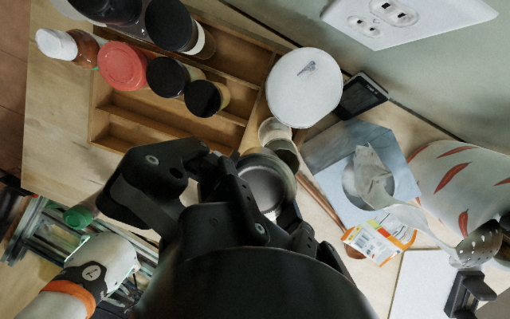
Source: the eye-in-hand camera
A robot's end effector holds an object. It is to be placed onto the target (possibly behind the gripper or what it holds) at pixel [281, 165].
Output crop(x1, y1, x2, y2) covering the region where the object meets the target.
crop(180, 100, 320, 240)
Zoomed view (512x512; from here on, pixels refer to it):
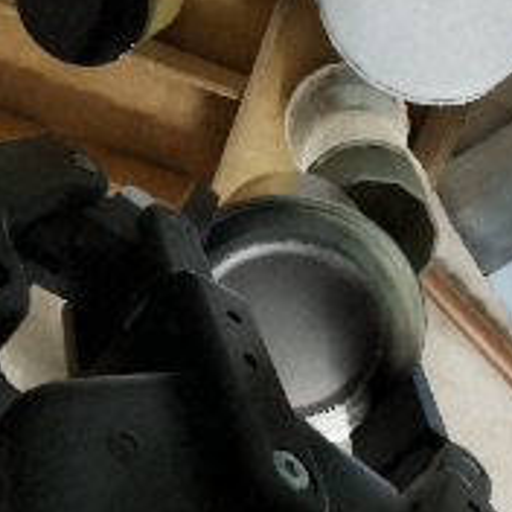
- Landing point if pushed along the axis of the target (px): (287, 237)
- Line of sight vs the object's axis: 19.7°
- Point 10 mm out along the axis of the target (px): (374, 252)
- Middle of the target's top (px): (371, 239)
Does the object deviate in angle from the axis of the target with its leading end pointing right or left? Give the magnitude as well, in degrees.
0.8° left
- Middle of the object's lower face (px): (287, 246)
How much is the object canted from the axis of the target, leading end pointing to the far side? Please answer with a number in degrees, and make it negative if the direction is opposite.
3.8
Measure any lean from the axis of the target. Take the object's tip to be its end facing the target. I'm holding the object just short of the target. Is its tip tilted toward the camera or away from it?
Away from the camera.
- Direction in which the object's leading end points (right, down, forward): [0.03, -0.30, 0.95]
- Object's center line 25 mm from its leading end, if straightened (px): (285, 283)
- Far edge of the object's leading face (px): (294, 319)
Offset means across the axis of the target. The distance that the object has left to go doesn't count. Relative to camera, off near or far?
Near
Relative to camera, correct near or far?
Far
